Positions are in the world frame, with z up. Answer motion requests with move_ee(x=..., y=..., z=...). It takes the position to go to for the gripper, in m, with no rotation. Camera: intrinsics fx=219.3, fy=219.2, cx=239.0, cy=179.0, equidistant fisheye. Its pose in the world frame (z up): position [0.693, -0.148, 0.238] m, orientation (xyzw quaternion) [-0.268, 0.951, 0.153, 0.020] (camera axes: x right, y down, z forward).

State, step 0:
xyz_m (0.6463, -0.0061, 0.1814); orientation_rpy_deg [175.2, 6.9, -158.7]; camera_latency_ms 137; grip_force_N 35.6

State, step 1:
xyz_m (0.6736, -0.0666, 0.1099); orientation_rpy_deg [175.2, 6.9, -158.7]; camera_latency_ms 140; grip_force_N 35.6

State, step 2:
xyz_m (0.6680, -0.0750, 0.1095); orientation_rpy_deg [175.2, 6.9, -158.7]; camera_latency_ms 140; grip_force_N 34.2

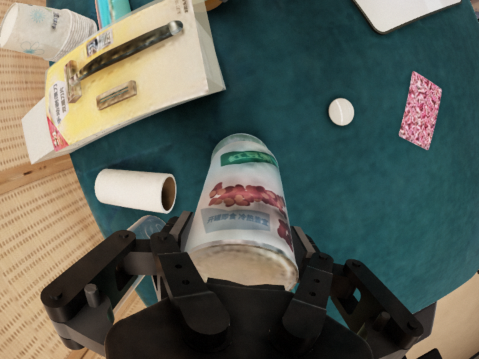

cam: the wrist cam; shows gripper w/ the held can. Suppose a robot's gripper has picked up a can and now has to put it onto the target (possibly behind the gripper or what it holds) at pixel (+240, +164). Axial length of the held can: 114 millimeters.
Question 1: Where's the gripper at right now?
(0.6680, -0.0750, 0.1095)
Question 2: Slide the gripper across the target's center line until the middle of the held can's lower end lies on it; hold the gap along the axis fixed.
move_ee(x=0.6745, y=-0.0723, z=0.1095)
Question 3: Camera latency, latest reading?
140 ms
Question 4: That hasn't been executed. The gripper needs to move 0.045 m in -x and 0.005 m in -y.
move_ee(x=0.6230, y=-0.0800, z=0.1095)
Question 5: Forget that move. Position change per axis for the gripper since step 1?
(-0.0056, -0.0084, -0.0004)
